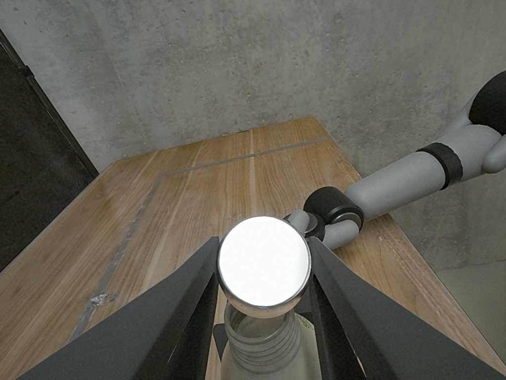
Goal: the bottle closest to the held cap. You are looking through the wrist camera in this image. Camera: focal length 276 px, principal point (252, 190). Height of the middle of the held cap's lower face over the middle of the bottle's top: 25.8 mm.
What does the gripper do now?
Swing the held cap's rear end 4 degrees left and 29 degrees away from the camera, pivoting on its bottom. Move the held cap 8.5 mm left and 2.7 mm away from the camera. Then guide it straight on.
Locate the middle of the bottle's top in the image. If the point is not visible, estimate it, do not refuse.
(256, 308)
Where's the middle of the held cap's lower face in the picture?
(263, 269)
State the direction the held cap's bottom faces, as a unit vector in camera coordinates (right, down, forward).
[0.03, 0.53, 0.85]
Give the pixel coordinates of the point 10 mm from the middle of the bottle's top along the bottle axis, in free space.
(251, 295)
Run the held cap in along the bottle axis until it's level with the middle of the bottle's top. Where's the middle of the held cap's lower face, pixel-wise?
(274, 307)
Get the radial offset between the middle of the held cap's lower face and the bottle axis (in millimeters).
8.9
